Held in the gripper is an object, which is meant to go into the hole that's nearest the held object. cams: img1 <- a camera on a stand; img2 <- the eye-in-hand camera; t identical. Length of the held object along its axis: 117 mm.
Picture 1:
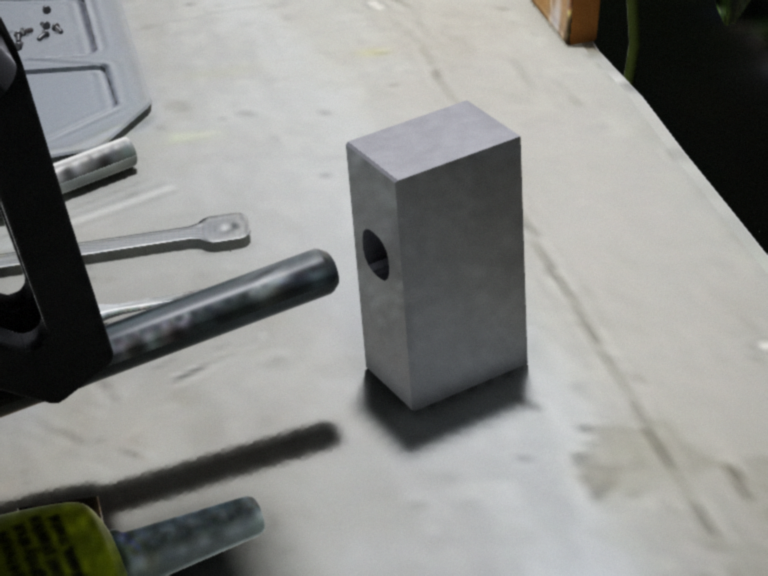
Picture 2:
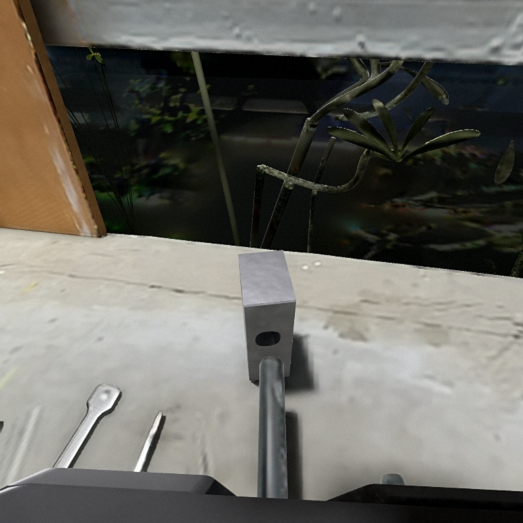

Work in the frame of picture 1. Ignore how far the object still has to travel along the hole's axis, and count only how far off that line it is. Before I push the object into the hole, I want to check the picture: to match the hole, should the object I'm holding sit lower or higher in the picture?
lower
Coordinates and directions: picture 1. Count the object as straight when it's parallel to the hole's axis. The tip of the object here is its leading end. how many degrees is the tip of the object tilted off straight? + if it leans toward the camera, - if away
+9.7°
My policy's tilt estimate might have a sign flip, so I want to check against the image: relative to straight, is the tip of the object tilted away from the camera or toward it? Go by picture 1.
The tip is tilted toward the camera.
